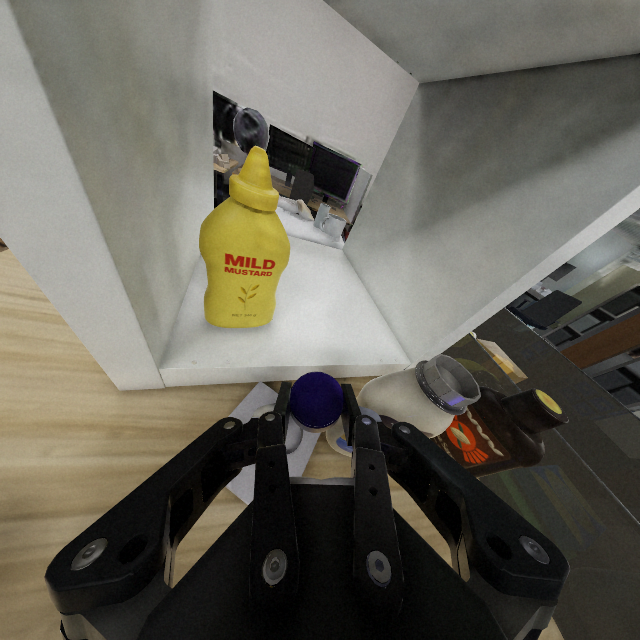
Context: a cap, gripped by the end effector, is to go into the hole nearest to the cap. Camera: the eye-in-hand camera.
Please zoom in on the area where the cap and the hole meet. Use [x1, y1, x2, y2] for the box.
[250, 340, 390, 480]
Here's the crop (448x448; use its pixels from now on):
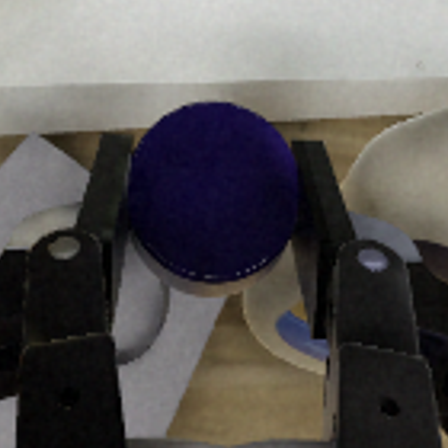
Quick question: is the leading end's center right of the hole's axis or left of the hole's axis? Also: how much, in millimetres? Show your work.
Leading end at [210, 201], hole at [110, 292]
Gap along the axis ≈ 84.3 mm
Pushed straight in, it lands at [125, 301]
Its miss has a component of 15.7 px right
Scale that way ≈ 2.98 px/mm
Offset = 15.7 / 2.98 = 5.3 mm
Answer: 5.3 mm right
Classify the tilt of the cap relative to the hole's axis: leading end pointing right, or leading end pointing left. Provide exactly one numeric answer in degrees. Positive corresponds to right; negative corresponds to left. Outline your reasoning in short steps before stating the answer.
Leading end at [210, 201]
10 mm back along its center line: [213, 188]
If it were straight, that would be at [225, 184]
The difference has a component of 11.6 px left
At about 4.16 px/mm, that's 11.6 / 4.16 = 2.8 mm
Its top leans asin(2.8 / 10) = 16° that way, so its leading end points right
Answer: 16
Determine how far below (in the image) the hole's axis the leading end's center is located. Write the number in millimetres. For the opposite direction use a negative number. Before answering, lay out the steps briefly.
Leading end at [210, 201], hole at [110, 292]
Gap along the axis ≈ 84.3 mm
Pushed straight in, it lands at [125, 301]
Its miss has a component of 7.0 px down in the image
Scale that way ≈ 3.42 px/mm
Offset = 7.0 / 3.42 = 2.0 mm
Answer: 2.0
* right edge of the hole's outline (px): [169, 299]
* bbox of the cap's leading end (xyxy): [126, 121, 293, 298]
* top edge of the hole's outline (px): [118, 228]
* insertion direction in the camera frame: [-0.35, 0.68, 0.65]
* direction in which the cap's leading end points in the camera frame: [-0.07, 0.65, 0.76]
